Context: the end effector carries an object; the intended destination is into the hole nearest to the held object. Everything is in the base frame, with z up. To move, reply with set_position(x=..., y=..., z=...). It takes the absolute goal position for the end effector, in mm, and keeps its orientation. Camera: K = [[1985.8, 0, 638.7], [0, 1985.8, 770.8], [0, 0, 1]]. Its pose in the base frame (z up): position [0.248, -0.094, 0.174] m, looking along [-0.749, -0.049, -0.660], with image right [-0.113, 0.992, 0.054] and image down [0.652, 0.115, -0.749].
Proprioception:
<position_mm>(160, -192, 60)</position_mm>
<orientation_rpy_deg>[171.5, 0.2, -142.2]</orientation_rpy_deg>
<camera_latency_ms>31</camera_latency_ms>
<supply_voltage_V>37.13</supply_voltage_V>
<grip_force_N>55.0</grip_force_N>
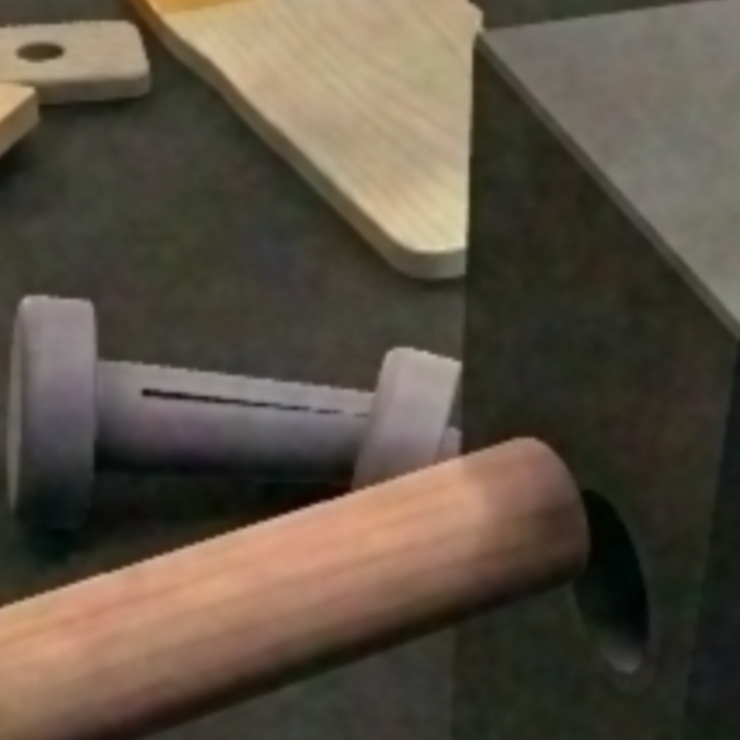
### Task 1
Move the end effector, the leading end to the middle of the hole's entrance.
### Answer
set_position(x=157, y=-188, z=50)
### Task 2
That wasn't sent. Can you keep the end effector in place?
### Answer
set_position(x=160, y=-192, z=60)
